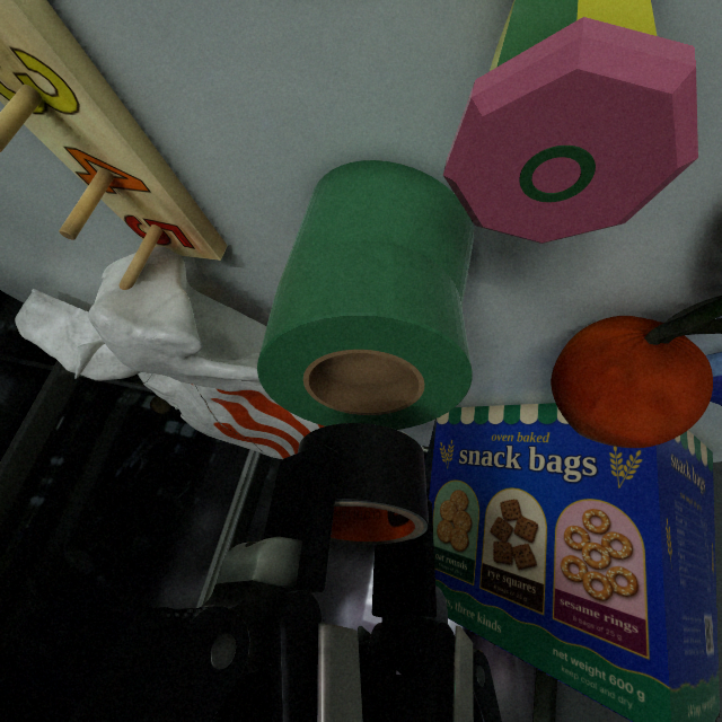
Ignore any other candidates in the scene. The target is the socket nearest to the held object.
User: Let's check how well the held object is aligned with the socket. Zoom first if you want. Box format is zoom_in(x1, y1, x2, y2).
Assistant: zoom_in(220, 310, 480, 570)
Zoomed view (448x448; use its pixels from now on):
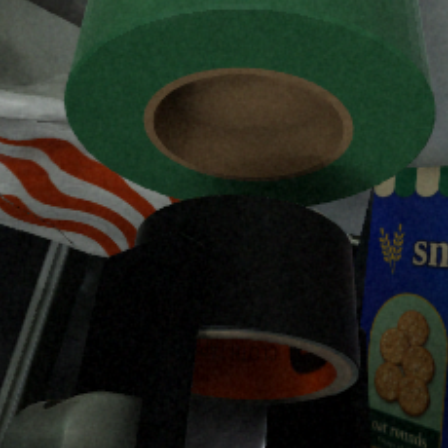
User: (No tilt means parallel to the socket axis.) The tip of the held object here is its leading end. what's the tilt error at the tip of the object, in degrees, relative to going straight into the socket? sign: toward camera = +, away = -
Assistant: -4.2°
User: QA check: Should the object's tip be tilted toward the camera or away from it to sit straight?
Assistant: The tip should be tilted 4.2° toward the camera.
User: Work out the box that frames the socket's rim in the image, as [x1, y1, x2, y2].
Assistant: [153, 74, 343, 177]
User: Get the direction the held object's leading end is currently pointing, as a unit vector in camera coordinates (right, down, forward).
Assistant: [0.05, -0.76, 0.65]
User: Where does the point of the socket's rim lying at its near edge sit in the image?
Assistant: (250, 73)
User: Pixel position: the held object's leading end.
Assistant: (243, 248)
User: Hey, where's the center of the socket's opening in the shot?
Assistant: (248, 131)
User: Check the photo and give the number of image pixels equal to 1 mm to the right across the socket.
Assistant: 4.0
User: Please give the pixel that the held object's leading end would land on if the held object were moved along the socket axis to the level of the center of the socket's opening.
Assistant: (249, 125)
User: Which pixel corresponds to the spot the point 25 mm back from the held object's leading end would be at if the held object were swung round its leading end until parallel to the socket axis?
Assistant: (238, 372)
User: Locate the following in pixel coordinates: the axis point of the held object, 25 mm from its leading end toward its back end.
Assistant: (237, 369)
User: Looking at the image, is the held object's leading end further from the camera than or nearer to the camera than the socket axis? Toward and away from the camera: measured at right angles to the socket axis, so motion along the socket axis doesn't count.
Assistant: Nearer
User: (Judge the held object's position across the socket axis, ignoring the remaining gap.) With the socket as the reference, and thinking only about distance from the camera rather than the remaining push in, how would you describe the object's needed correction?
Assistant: Further from the camera
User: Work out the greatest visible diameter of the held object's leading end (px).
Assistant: 216 px
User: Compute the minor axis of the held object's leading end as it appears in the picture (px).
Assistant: 98 px
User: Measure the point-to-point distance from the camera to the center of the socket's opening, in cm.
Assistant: 16.0 cm
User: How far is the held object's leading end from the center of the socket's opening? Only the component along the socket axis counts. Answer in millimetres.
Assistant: 31.7 mm
